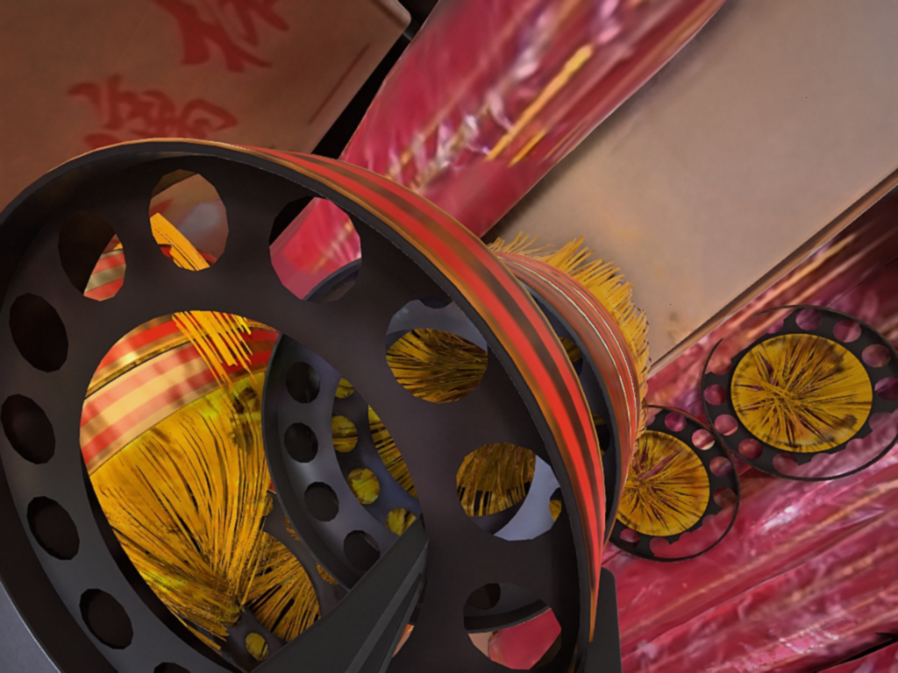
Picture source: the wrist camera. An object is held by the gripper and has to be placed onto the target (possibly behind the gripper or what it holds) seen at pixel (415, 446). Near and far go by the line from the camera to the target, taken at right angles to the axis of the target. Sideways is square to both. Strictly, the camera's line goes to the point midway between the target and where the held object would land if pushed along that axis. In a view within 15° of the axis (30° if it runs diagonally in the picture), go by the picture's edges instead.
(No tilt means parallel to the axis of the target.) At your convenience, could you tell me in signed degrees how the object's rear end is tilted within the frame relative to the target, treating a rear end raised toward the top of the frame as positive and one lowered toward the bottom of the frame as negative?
-7.7°

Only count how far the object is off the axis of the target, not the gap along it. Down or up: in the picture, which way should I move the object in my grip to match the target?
down

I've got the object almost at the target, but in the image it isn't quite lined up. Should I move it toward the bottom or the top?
bottom

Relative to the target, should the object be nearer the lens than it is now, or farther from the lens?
Farther

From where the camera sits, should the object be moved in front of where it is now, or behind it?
behind

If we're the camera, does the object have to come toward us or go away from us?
away from us
